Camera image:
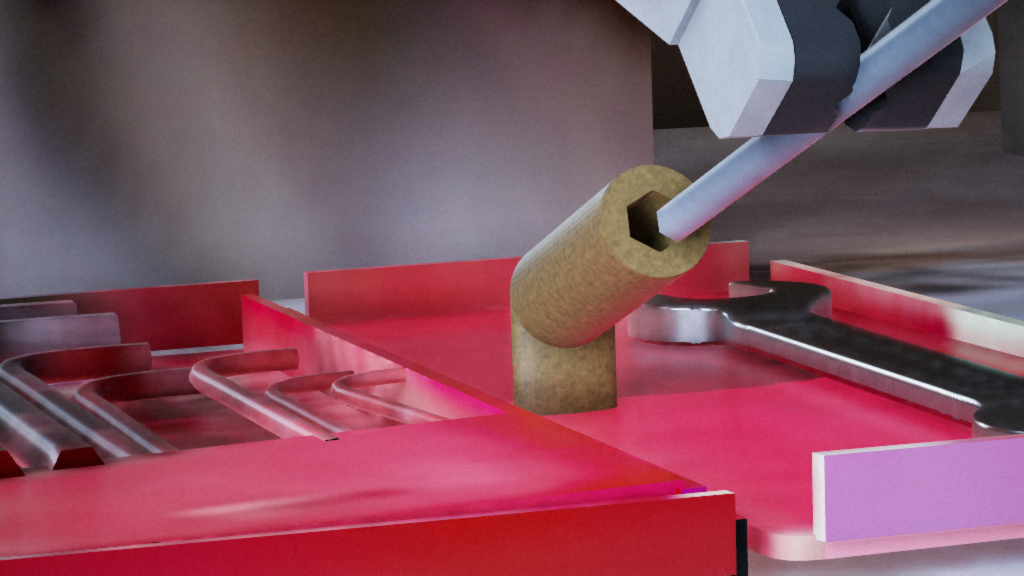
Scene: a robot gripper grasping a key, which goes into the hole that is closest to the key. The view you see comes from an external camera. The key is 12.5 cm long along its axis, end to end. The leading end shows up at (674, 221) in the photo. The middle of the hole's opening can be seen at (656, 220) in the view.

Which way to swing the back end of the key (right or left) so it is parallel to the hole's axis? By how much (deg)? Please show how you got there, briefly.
Leading end at (674, 221)
50 mm back along its center line: (829, 106)
If it were straight, that would be at (809, 118)
The difference has a component of 21.2 px right
At about 7.19 px/mm, that's 21.2 / 7.19 = 2.9 mm
Its back end leans asin(2.9 / 50) = 3° that way, so its leading end points left
Final answer: Left, 3 degrees
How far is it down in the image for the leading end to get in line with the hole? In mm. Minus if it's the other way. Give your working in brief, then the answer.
Leading end at (674, 221), hole at (656, 220)
Gap along the axis ≈ 6.1 mm
Pushed straight in, it lands at (660, 233)
Its miss has a component of 11.8 px down in the image
Scale that way ≈ 6.6 px/mm
Offset = 11.8 / 6.6 = 1.8 mm
Final answer: -1.8
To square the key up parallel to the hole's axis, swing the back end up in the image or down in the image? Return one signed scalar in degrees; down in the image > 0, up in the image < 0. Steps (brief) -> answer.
Leading end at (674, 221)
50 mm back along its center line: (829, 106)
If it were straight, that would be at (809, 118)
The difference has a component of 13.6 px up in the image
At about 7.35 px/mm, that's 13.6 / 7.35 = 1.9 mm
Its back end leans asin(1.9 / 50) = 2° that way, so its leading end points down in the image
Final answer: +2
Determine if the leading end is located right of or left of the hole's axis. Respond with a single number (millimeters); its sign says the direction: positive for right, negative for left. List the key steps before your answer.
Leading end at (674, 221), hole at (656, 220)
Gap along the axis ≈ 6.1 mm
Pushed straight in, it lands at (660, 233)
Its miss has a component of 3.7 px right
Scale that way ≈ 6.49 px/mm
Offset = 3.7 / 6.49 = 0.6 mm
Final answer: +0.6
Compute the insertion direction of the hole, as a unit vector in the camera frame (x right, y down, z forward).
[-0.30, 0.25, 0.92]
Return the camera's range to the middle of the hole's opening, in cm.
46.6 cm
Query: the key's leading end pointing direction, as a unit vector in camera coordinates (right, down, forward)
[-0.36, 0.28, 0.89]
